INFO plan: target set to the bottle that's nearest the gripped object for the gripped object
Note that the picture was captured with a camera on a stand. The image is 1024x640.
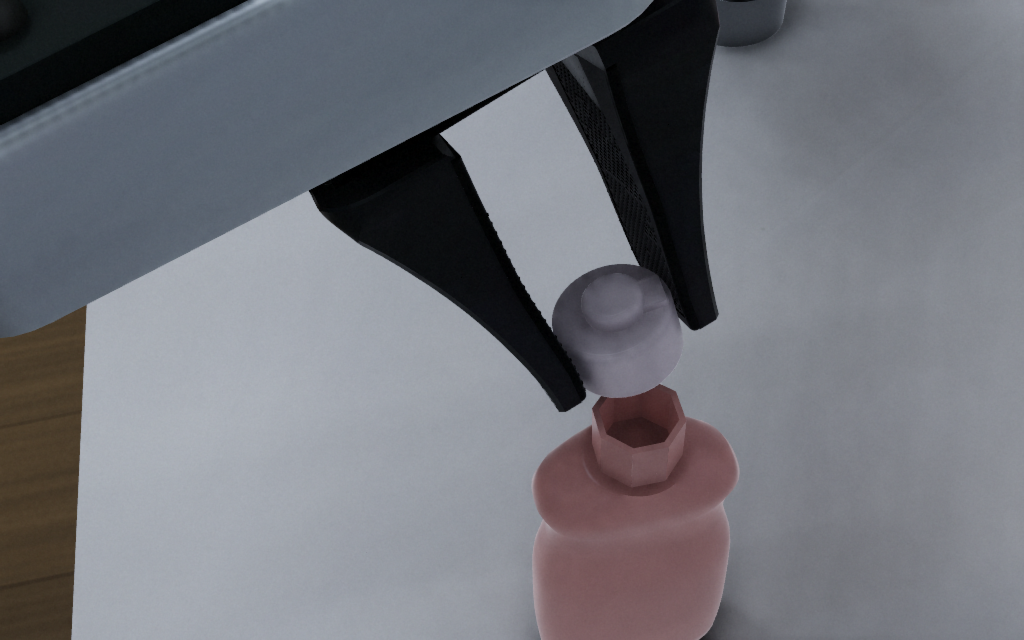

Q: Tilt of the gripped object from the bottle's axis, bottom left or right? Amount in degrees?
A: 13° right

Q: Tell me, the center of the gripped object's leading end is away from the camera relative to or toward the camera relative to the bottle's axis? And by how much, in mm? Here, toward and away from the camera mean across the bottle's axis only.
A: 9 mm away

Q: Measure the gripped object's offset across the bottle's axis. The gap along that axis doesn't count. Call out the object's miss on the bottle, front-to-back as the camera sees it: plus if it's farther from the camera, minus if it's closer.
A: +9 mm

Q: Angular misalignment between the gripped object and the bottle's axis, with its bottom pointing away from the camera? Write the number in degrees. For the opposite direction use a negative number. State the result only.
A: 2

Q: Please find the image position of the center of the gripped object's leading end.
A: [625, 350]

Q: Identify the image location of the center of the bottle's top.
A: [638, 414]

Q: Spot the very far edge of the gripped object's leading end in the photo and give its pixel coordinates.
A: [627, 303]

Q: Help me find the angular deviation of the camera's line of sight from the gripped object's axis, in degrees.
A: 38

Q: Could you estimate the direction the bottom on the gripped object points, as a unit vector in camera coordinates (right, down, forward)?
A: [0.29, 0.60, 0.75]

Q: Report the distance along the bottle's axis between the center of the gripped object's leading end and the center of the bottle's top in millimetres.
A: 10 mm

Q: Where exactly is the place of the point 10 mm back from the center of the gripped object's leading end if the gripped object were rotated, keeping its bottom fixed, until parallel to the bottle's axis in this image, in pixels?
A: [626, 320]

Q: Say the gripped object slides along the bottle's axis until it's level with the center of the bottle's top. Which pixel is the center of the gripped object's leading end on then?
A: [624, 378]

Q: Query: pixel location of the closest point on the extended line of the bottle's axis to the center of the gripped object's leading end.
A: [640, 387]
